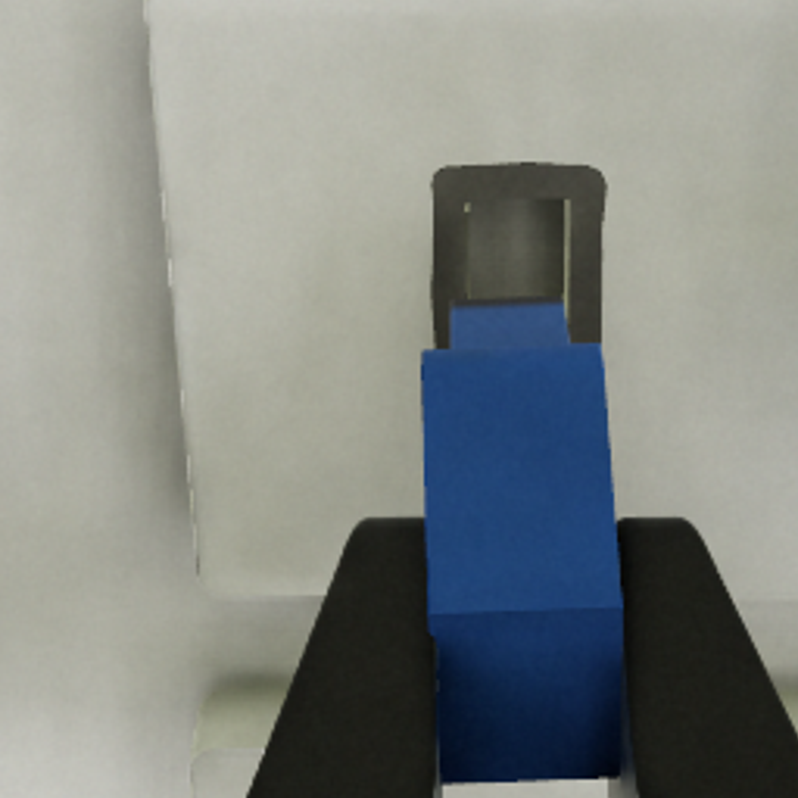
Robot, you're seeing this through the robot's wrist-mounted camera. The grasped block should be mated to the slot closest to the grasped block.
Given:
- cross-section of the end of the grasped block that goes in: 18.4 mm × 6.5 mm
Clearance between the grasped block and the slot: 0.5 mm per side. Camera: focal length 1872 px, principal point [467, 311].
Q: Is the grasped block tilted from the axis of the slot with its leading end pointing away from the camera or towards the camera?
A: away
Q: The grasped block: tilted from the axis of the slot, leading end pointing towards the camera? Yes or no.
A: no
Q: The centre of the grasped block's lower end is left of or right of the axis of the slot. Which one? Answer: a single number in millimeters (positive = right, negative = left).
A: 0
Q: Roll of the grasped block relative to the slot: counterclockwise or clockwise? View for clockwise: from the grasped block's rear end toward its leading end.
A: counterclockwise
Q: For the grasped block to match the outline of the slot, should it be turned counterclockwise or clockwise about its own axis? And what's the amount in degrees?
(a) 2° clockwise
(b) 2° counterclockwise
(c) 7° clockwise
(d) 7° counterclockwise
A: a
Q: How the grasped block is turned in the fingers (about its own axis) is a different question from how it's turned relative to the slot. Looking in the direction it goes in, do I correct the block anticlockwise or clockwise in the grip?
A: clockwise
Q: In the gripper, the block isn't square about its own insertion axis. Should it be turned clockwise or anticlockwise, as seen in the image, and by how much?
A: clockwise, 2°
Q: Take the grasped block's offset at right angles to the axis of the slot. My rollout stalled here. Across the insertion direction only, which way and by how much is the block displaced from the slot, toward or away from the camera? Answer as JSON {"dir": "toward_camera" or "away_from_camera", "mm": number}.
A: {"dir": "toward_camera", "mm": 5}
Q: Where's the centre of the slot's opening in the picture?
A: [517, 319]
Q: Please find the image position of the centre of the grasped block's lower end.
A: [512, 438]
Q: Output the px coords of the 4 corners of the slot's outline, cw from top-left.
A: [464, 196], [572, 196], [567, 434], [466, 433]
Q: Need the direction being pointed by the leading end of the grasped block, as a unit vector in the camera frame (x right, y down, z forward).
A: [-0.01, -0.40, 0.91]
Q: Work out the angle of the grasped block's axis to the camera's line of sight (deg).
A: 28°
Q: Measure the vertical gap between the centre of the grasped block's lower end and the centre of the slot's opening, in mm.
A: 24 mm
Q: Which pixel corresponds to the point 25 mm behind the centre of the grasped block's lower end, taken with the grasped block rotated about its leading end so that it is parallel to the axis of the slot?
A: [514, 714]
